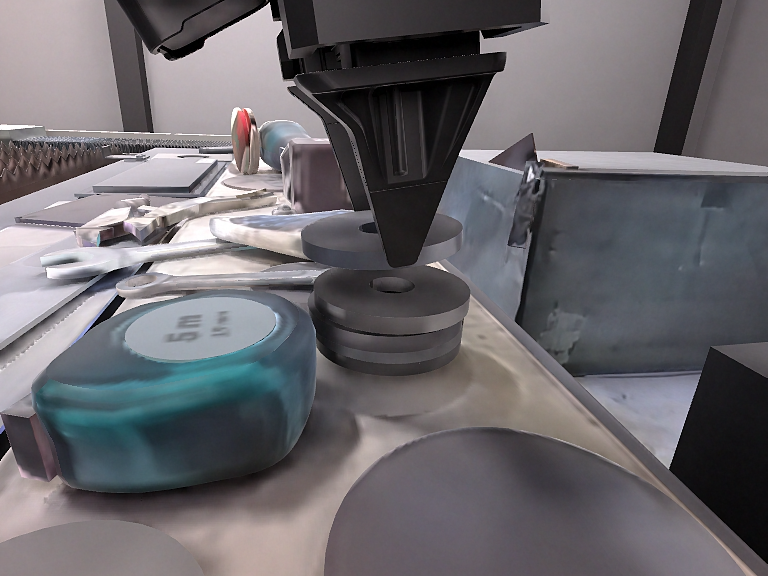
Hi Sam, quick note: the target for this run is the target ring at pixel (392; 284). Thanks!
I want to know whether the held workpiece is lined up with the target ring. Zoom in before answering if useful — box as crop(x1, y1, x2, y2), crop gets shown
crop(180, 50, 510, 380)
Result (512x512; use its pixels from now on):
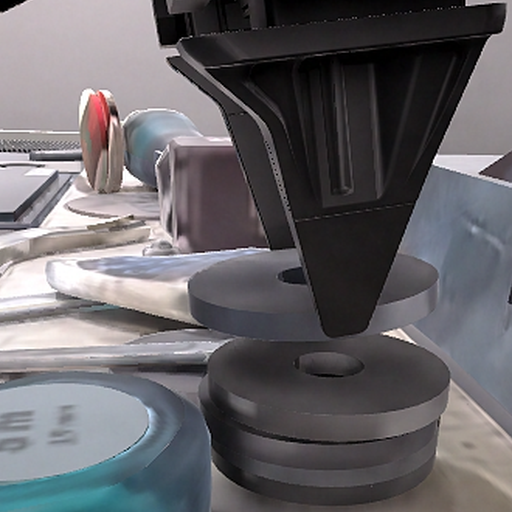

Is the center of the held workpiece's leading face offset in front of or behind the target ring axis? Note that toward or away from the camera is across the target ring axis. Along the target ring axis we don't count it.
behind

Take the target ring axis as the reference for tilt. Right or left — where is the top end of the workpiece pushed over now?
It is pushed over to the left.

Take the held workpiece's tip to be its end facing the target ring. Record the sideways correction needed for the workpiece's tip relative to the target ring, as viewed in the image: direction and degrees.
Left, 4.6°

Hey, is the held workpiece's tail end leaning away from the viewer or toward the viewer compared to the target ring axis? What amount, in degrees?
1.1° toward

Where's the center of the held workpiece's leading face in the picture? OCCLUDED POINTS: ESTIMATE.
(313,299)

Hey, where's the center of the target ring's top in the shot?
(329,364)

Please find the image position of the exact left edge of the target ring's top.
(207,358)

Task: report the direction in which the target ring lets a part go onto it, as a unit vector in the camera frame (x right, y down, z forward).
[-0.04, 0.93, 0.36]

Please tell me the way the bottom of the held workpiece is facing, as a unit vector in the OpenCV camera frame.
[0.04, 0.92, 0.38]

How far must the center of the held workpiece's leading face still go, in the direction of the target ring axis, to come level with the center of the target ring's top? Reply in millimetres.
19.4 mm

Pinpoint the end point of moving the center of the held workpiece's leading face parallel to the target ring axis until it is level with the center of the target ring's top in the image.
(311,359)
